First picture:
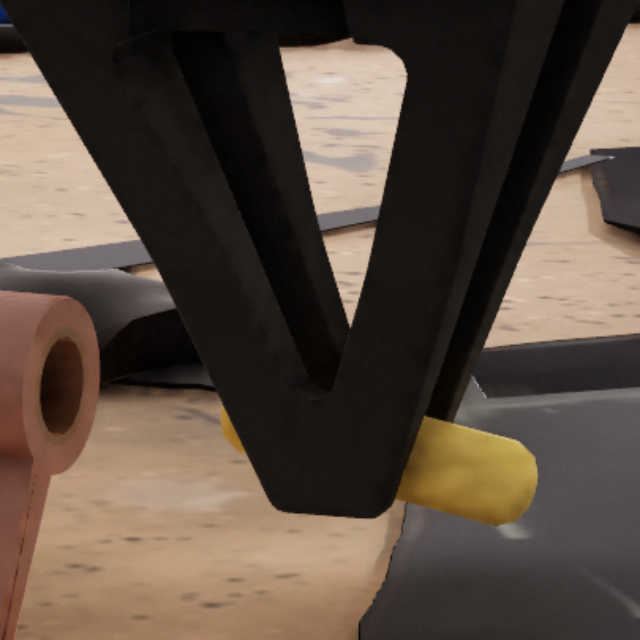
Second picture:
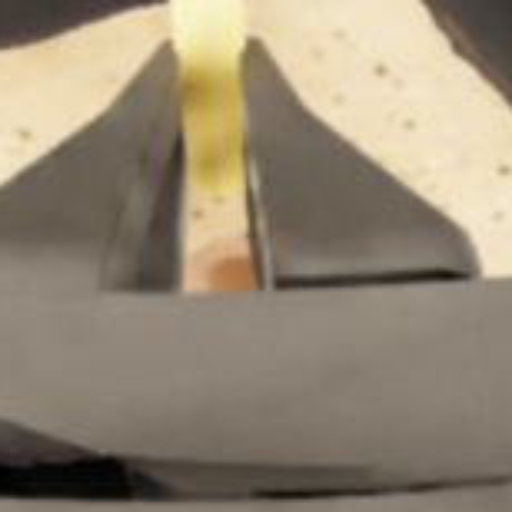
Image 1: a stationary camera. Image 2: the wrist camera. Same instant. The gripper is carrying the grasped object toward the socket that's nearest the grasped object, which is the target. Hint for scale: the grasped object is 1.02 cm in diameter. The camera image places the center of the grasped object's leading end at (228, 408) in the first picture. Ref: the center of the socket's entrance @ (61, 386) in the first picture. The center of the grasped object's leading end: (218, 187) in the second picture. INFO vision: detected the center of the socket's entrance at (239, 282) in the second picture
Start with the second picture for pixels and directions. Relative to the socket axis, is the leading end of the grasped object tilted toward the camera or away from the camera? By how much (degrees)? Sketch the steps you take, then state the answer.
Leading end at (218, 187)
30 mm back along its center line: (208, 17)
If it were straight, that would be at (207, 35)
The difference has a component of 19.6 px away from the camera
At about 3.98 px/mm, that's 19.6 / 3.98 = 4.9 mm
Its rear end leans asin(4.9 / 30) = 9° that way, so its leading end points toward the camera
Final answer: toward, 9 degrees
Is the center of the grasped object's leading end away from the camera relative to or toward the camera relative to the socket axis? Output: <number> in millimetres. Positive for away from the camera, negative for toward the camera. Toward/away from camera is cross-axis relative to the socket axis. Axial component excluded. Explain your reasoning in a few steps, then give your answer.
The second picture: leading end at (218, 187), socket at (239, 282)
The first picture: leading end at (228, 408), socket at (61, 386)
Let g be the gap along the axis, d the offset away from the second picture's camera, and s the offset to the right in the second picture
s ≈ -2.4 mm
In the second picture it looks 15.3 mm out along the axis: 0.67 g + 0.74 d + 0.01 s = 15.3
In the first picture it looks 0.8 mm across the axis (down is positive): 0.95 d + 0.3 s = 0.8
Solving: g = 21.1 mm, d = 1.6 mm
Final answer: 1.6
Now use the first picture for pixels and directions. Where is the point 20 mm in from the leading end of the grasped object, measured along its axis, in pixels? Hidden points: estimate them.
(380, 449)
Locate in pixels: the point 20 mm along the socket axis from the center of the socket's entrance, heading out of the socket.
(211, 400)
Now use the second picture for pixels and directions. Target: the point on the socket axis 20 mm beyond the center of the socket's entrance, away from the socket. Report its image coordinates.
(234, 198)
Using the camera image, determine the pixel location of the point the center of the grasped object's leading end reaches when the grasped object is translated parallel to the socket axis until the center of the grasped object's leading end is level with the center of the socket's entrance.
(224, 276)
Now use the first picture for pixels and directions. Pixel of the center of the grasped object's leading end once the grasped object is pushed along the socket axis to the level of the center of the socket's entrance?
(70, 393)
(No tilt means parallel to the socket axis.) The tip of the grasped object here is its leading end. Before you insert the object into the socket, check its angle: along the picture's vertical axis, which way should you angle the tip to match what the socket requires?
Down
